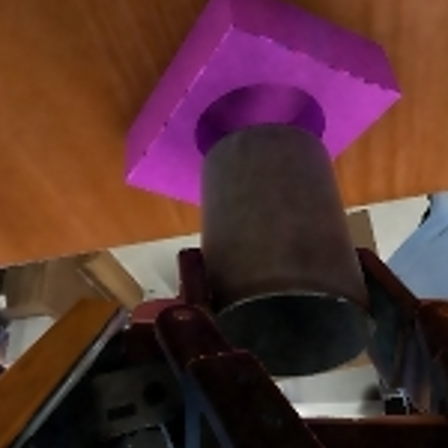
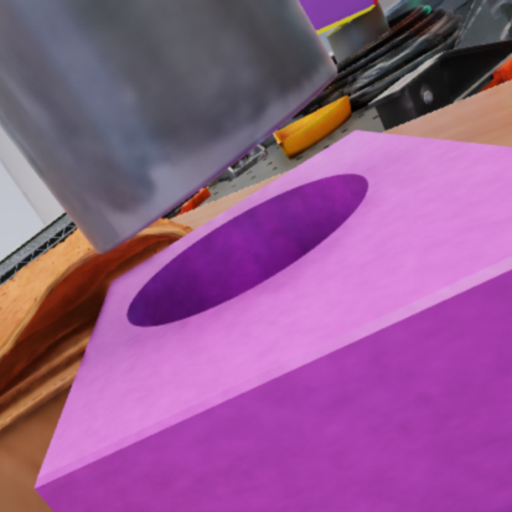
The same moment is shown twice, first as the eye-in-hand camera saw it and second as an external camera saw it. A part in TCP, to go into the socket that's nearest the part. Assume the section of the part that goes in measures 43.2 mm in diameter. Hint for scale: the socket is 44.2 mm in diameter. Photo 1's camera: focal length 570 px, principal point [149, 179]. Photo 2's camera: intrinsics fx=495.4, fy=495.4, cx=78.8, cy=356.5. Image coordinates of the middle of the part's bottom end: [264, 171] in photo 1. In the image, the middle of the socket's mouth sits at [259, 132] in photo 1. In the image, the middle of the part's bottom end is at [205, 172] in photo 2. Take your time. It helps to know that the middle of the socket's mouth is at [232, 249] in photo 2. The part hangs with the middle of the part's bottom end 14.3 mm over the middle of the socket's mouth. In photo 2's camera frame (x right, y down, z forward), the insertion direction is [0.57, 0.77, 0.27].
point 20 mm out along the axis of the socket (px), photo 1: [266, 177]
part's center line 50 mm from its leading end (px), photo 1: [282, 300]
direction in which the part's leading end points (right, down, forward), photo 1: [0.05, -0.71, 0.70]
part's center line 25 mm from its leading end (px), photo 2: [112, 34]
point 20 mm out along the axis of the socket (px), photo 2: [174, 149]
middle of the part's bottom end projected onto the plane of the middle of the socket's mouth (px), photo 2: [247, 246]
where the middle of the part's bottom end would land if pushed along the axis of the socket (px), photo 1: [260, 140]
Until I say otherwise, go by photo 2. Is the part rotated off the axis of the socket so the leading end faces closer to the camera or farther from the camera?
closer
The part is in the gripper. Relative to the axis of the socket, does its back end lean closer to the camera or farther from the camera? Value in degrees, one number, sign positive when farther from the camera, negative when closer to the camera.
4
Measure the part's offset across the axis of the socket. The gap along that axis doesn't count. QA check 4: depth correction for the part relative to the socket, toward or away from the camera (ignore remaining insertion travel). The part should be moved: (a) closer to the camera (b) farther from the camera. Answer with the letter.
b
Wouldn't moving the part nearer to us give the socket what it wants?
No
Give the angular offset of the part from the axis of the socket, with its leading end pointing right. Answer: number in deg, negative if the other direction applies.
4
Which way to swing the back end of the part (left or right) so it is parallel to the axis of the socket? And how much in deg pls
right, 4°
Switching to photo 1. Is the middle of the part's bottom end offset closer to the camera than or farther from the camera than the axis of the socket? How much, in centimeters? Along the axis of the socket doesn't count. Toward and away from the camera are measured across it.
farther, 0.41 cm
